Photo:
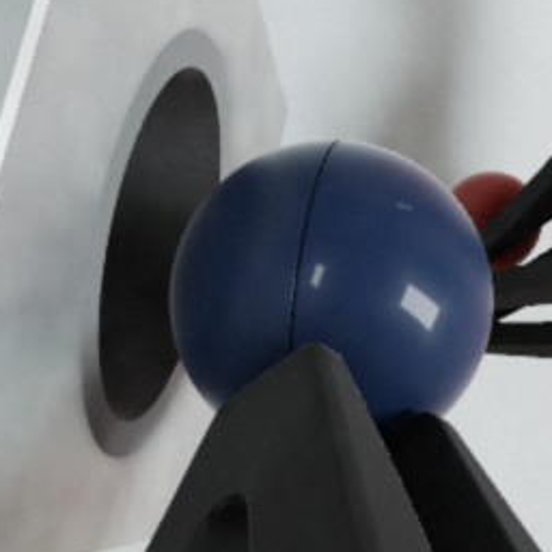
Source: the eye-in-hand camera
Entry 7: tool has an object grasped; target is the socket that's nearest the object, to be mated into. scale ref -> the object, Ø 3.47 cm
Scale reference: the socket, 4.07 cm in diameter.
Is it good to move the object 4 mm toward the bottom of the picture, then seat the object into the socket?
Not yet. That move goes the wrong way. Tilt the object's rear end 4.9° toward the bottom of the picture and 4.9° away from the viewer, pivoting on its leading end. Move the object 4 mm toward the top of the picture. Then push it straight in.

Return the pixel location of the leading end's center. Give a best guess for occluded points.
(180, 283)

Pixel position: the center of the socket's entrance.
(169, 246)

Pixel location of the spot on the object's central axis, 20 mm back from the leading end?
(352, 302)

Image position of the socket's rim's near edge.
(109, 230)

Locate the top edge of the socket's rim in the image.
(203, 72)

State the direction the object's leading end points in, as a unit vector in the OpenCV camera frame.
[-0.96, -0.10, 0.26]

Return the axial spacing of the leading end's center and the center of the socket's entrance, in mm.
2

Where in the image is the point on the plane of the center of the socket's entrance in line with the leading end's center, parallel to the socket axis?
(162, 279)

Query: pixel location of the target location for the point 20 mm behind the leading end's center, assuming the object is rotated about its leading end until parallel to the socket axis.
(352, 318)
